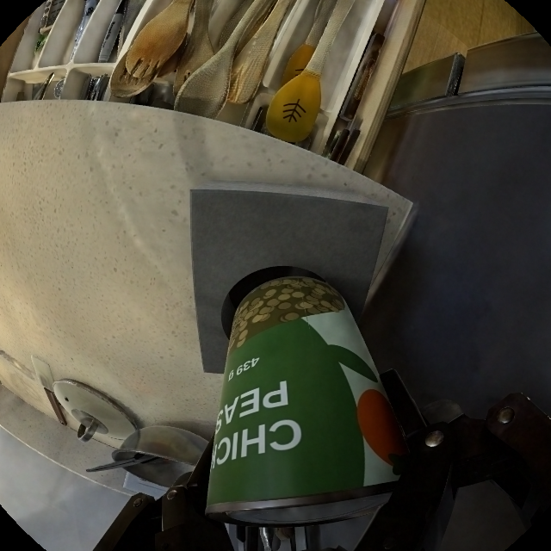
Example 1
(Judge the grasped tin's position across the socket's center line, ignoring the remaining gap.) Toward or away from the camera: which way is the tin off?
Away from the camera

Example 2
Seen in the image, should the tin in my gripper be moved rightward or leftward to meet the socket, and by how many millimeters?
Leftward, 6.3 mm

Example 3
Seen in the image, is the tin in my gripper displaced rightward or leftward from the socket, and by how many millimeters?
Rightward, 6.3 mm

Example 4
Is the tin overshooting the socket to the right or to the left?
right
